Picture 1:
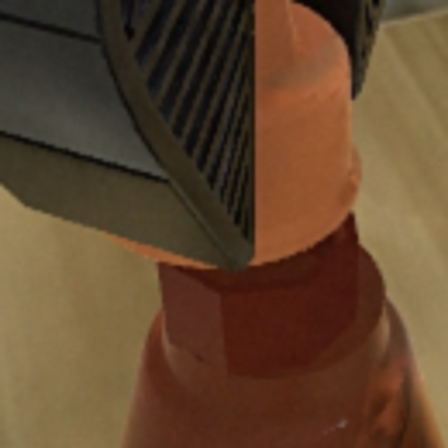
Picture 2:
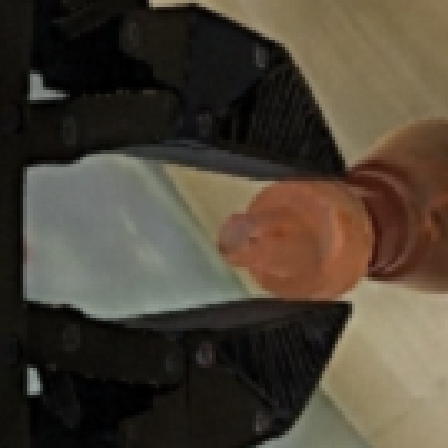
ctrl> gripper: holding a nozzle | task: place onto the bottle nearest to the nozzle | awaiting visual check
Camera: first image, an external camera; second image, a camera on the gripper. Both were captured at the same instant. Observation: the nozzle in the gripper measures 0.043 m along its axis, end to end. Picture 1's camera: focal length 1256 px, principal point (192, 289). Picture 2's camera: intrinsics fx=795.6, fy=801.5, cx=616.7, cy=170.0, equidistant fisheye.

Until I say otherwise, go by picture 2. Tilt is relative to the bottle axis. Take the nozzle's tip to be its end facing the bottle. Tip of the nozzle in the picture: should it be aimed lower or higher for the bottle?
higher

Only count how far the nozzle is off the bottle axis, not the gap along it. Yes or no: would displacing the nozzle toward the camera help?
Yes

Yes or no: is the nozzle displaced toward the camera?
No
